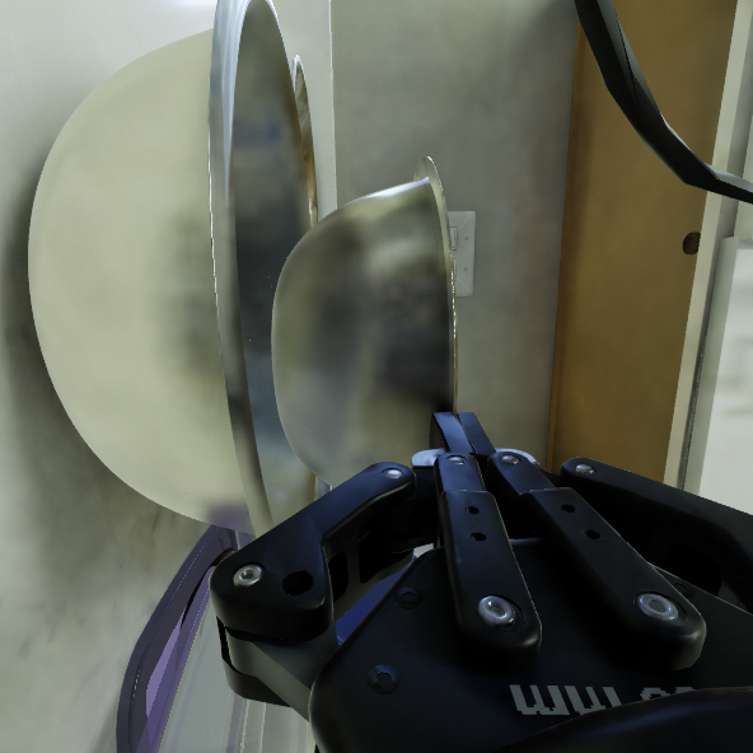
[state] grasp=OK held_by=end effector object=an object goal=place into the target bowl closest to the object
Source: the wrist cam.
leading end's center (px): (286, 359)
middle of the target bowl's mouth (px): (280, 310)
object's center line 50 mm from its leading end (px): (373, 357)
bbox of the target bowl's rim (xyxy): [206, 20, 305, 539]
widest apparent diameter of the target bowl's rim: 520 px
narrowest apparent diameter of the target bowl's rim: 91 px
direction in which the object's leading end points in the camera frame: [-1.00, 0.03, -0.02]
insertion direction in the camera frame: [-1.00, 0.03, -0.03]
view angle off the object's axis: 81 degrees
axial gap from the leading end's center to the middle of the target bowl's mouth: 2.4 mm
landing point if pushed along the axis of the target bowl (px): (281, 359)
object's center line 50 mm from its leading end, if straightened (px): (373, 357)
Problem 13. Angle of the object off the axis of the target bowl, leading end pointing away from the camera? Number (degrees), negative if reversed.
1
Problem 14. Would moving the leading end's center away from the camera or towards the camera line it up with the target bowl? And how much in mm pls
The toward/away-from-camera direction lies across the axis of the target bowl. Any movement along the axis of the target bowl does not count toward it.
Unclear from this view: probably between 10.0 mm towards and 8.0 mm away. I'd look again from closer, or from another side.
